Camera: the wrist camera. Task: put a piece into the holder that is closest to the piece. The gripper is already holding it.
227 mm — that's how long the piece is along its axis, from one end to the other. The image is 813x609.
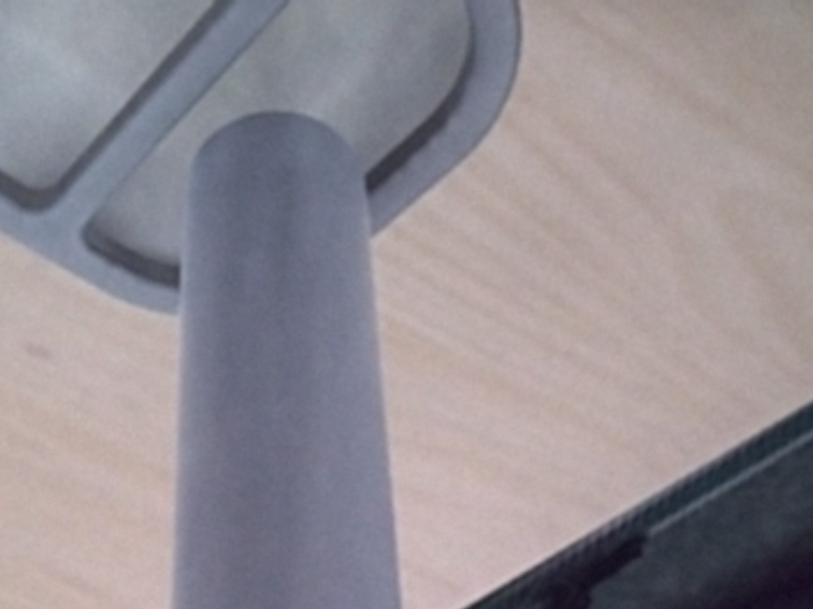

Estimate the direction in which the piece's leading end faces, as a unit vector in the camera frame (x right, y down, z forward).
[0.00, -0.80, 0.59]
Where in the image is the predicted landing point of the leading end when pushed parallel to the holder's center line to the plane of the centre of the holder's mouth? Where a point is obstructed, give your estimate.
(274,163)
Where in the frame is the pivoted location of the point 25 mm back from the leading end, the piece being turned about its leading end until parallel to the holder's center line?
(273,308)
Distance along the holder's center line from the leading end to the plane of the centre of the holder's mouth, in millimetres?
3.9 mm
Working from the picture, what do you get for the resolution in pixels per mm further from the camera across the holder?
6.0
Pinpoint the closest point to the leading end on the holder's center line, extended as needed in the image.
(286,169)
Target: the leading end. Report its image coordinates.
(274,181)
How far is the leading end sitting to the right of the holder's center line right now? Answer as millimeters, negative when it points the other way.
-1.6
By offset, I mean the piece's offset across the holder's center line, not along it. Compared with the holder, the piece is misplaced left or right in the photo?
Left
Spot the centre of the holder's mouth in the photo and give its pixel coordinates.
(286,151)
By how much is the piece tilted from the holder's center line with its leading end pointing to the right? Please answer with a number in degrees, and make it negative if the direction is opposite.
-1
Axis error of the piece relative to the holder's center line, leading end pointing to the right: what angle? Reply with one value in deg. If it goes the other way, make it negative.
-1
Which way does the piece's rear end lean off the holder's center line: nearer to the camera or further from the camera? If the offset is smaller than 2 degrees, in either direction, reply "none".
none
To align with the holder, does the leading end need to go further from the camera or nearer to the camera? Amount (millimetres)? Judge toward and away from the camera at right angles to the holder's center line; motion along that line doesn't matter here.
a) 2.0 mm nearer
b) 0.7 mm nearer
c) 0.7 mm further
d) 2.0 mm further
a
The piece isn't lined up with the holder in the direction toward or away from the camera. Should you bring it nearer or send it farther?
Nearer
